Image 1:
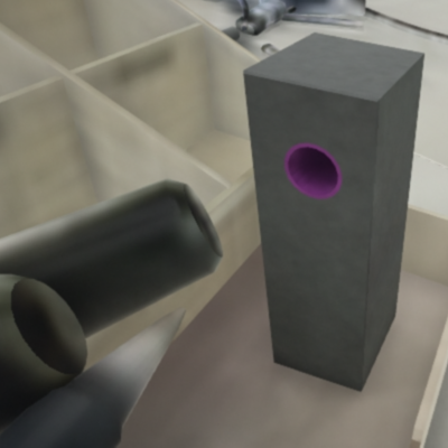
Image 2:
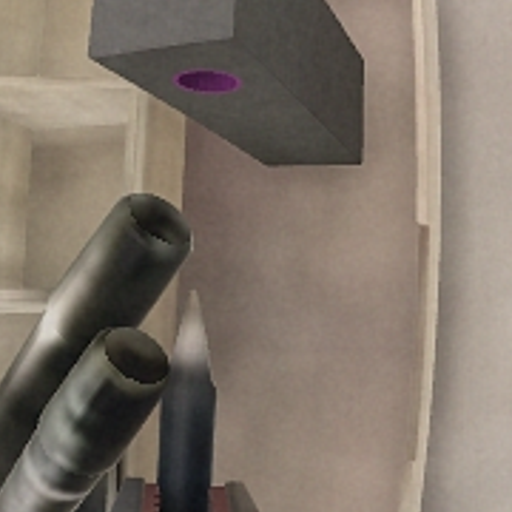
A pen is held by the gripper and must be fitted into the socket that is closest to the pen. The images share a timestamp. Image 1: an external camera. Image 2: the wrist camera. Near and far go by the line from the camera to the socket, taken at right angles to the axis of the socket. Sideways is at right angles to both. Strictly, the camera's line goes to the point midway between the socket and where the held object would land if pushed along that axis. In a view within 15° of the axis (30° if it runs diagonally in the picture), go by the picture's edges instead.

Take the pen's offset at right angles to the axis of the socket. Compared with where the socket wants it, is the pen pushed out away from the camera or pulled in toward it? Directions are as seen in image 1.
Pushed out
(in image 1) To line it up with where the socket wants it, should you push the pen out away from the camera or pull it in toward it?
Pull in
